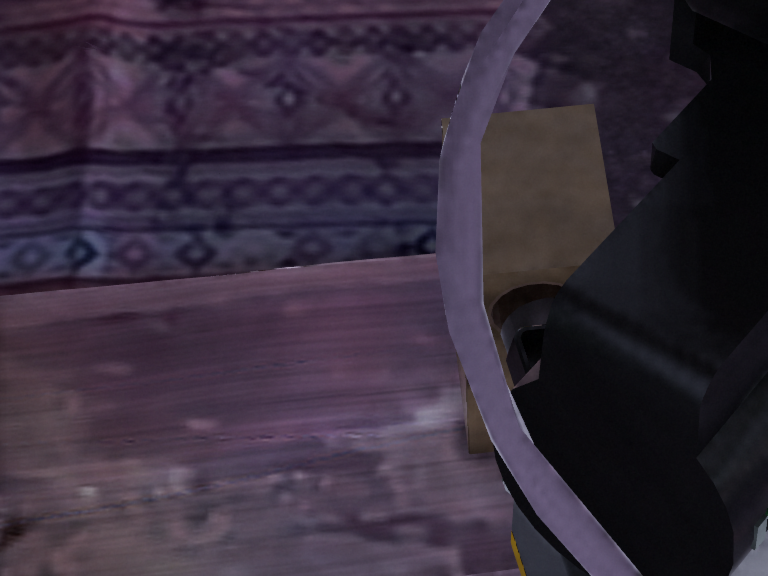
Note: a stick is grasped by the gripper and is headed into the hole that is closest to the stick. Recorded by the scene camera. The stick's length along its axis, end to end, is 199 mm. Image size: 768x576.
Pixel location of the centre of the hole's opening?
[535, 310]

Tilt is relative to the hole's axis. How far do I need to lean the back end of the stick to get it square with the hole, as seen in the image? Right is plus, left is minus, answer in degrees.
-10°

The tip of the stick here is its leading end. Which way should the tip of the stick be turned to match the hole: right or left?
Right

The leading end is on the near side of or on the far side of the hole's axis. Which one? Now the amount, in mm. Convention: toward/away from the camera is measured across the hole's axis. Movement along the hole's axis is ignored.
Near side, 1.5 mm

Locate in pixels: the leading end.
[540, 324]

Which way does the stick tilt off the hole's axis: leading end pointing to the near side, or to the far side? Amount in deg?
Far side, 2°

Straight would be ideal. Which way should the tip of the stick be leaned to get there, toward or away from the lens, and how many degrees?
Toward the lens, 2°

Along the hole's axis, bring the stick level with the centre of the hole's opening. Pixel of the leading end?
[537, 306]

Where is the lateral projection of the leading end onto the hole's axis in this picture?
[538, 327]

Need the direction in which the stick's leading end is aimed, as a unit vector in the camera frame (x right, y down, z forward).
[-0.25, -0.74, 0.62]
